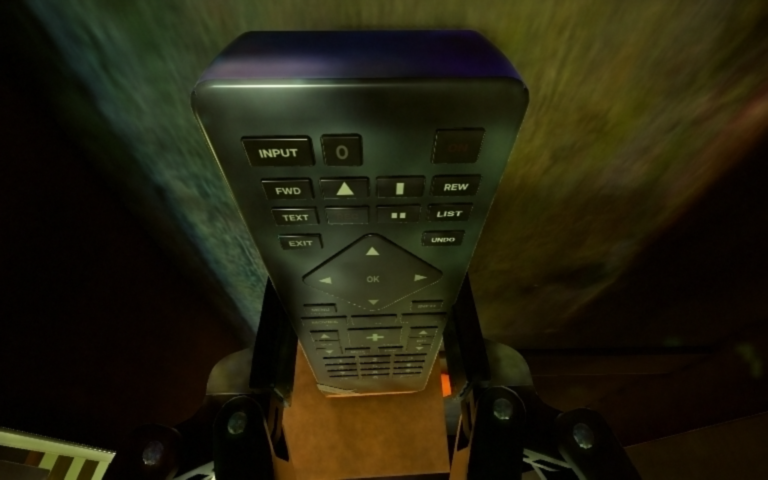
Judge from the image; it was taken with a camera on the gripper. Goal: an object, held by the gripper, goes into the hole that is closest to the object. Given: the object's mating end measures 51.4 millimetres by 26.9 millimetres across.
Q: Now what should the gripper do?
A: Tilt the object's rear end 17 degrees toward the bottom of the picture, pivoting on its leading end. Then push it straight in.
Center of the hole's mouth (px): [372, 367]
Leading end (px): [373, 367]
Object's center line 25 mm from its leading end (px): [372, 350]
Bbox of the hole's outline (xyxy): [325, 339, 420, 397]
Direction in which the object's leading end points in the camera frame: [-0.01, 0.61, 0.79]
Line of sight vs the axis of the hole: 1 degree

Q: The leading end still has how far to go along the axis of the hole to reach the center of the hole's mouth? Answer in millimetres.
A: Can't tell exactly from nearly end-on: probably 9 to 32 mm. A look from the side would settle it.
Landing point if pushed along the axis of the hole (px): [372, 367]
